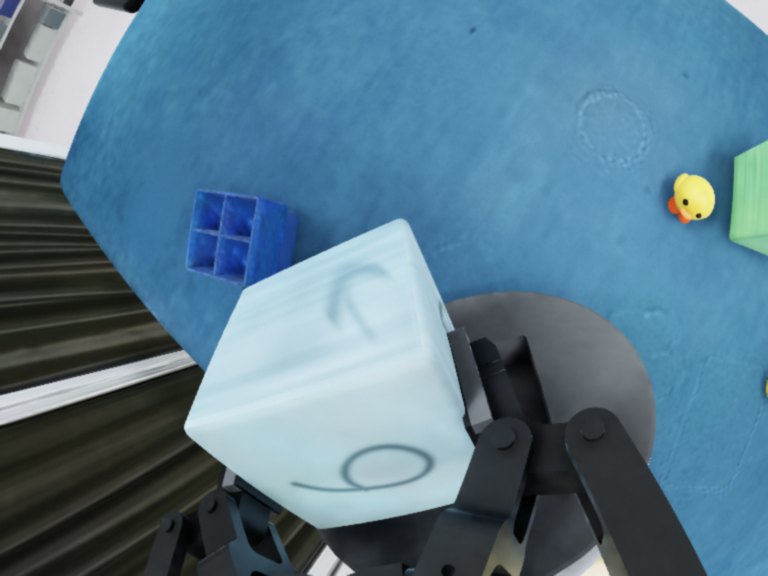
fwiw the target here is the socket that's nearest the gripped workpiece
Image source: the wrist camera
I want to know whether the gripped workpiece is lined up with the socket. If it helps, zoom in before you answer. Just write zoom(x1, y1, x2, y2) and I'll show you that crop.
zoom(170, 116, 630, 576)
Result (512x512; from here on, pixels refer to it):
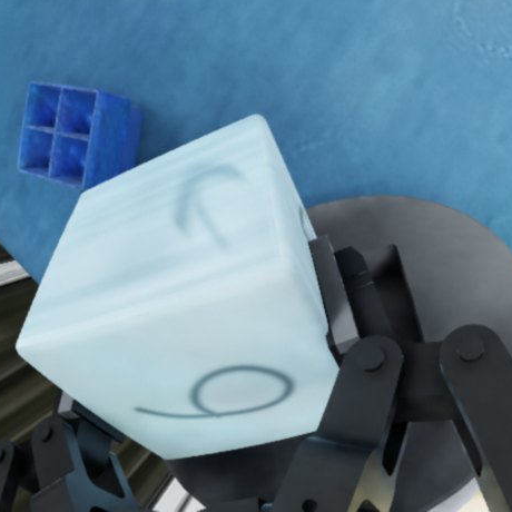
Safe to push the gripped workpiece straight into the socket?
No. Turn the gripped workpiece 7° clockwise, as seen from its back end. Move the gripped workpiece 29.5 mm right and 7.6 mm farther from the camera. Then push it straight in.
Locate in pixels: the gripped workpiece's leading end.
[254, 357]
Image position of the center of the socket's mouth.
[326, 327]
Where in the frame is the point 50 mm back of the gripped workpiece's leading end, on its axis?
[188, 267]
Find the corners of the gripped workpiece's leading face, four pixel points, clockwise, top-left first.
[176, 312], [325, 262], [369, 417], [166, 461]
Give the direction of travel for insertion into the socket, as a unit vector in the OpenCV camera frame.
[0.40, 0.77, 0.49]
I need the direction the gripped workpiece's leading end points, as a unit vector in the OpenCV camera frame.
[0.40, 0.77, 0.50]
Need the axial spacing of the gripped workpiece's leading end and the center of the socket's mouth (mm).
15.8 mm
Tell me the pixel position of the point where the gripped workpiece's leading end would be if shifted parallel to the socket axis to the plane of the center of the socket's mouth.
[269, 378]
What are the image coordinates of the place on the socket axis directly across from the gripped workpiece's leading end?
[315, 304]
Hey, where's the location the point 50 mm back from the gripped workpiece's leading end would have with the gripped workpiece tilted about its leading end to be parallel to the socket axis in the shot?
[188, 265]
